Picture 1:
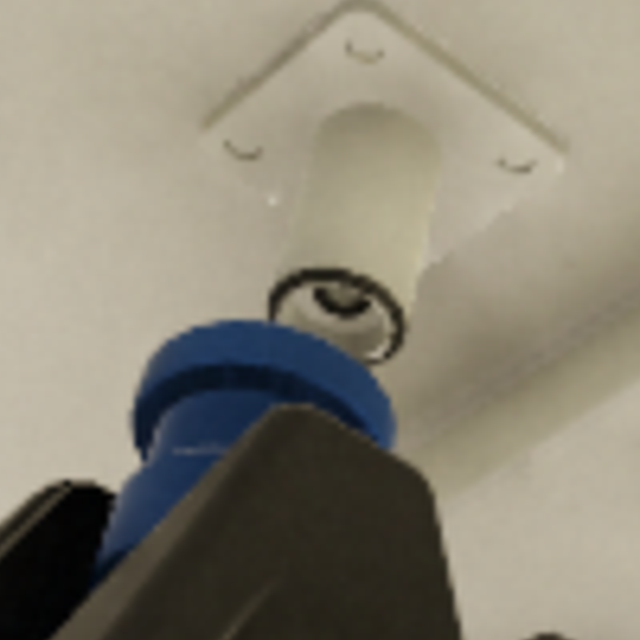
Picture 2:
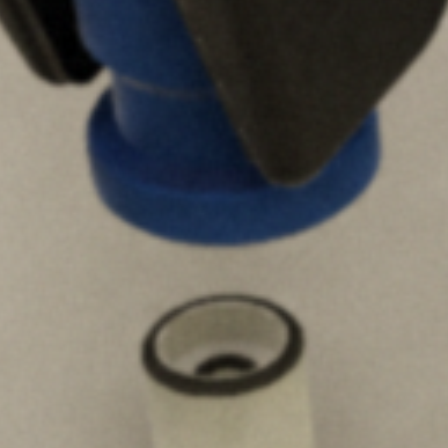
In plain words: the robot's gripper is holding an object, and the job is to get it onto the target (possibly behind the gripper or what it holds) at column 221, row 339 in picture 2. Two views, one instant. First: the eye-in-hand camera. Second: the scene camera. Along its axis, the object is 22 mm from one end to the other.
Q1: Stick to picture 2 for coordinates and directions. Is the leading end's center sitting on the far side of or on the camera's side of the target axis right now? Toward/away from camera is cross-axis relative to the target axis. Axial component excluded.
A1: Far side

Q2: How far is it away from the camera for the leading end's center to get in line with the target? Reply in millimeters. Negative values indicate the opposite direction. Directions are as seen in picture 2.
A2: -2.5

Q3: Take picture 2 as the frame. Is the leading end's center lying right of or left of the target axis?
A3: Right
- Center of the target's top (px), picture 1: (335, 324)
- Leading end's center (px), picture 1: (268, 405)
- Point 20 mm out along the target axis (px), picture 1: (267, 600)
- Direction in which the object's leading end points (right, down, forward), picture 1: [0.22, -0.61, 0.76]
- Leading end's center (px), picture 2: (236, 168)
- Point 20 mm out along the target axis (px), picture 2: (181, 3)
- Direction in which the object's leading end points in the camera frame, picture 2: [0.06, 0.78, 0.62]
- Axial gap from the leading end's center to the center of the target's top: 8.6 mm
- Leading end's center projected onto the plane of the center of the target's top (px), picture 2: (252, 307)
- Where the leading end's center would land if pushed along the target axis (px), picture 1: (297, 294)
